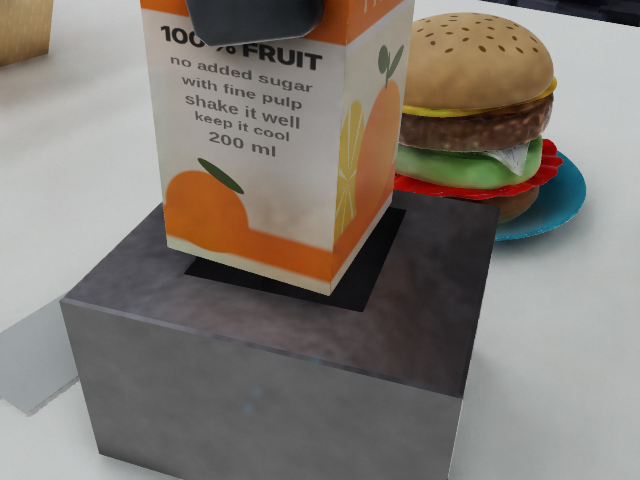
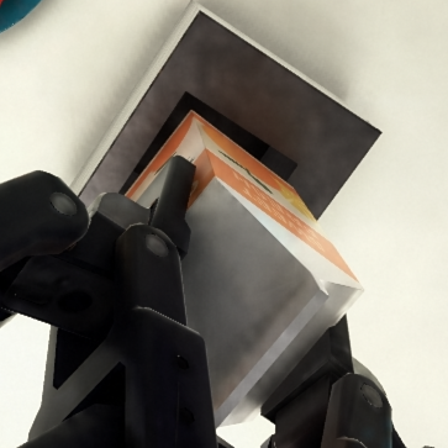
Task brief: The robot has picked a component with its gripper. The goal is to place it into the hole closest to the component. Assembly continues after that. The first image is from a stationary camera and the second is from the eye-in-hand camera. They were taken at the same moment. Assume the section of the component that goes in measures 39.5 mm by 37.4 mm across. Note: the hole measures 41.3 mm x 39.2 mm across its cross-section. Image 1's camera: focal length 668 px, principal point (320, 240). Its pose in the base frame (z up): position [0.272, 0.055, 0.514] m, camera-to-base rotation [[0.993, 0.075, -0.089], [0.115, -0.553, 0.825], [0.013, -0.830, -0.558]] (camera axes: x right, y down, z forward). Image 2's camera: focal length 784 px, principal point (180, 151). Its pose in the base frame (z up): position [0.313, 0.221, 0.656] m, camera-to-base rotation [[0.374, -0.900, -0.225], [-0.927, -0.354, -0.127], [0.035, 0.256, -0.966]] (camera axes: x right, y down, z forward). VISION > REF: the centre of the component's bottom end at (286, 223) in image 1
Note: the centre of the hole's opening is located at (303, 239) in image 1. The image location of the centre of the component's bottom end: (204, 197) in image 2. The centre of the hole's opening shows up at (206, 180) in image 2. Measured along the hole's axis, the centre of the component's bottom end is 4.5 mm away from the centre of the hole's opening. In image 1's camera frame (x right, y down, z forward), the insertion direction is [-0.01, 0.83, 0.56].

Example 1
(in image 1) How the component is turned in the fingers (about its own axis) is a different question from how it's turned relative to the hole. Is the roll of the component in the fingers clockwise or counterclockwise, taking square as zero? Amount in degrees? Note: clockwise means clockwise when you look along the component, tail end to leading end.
Clockwise, 1°
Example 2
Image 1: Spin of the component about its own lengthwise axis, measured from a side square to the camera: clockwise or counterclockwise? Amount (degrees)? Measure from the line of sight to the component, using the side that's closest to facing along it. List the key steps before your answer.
Across its leading end, its midline runs from (214, 203) to (364, 244)
Square to the camera, that would run from (203, 220) to (368, 225)
So it's rolled about 24° clockwise
=> Clockwise, 24°
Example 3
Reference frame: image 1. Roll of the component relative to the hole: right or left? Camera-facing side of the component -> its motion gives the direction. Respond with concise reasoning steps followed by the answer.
Across its leading end, its midline runs from (214, 203) to (364, 244)
Matched to the hole, that would run from (211, 206) to (366, 241)
So it's rolled about 5° left
=> Left
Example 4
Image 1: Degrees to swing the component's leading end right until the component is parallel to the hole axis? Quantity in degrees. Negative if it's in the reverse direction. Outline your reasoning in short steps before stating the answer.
Leading end at (286, 223)
30 mm back along its center line: (290, 96)
If it were straight, that would be at (284, 96)
The difference has a component of 5.7 px right
At about 5.04 px/mm, that's 5.7 / 5.04 = 1.1 mm
Its tail end leans asin(1.1 / 30) = 2° that way, so its leading end points left
=> 2
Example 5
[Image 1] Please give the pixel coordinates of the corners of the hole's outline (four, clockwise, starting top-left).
(258, 183), (406, 209), (363, 313), (183, 273)
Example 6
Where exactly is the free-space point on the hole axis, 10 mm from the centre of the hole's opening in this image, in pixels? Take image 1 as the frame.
(303, 201)
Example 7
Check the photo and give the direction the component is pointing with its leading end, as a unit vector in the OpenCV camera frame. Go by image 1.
[-0.05, 0.82, 0.57]
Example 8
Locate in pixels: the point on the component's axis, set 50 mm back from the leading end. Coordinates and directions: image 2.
(223, 256)
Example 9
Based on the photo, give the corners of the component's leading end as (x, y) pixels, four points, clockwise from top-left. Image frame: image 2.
(191, 109), (294, 187), (217, 280), (114, 206)
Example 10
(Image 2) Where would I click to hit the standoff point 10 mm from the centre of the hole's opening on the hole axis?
(209, 191)
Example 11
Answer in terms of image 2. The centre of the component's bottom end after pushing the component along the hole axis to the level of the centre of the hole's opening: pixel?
(203, 192)
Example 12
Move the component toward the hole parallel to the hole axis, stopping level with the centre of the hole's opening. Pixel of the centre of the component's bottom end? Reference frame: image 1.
(286, 239)
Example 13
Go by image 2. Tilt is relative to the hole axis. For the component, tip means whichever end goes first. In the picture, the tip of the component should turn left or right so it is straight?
right
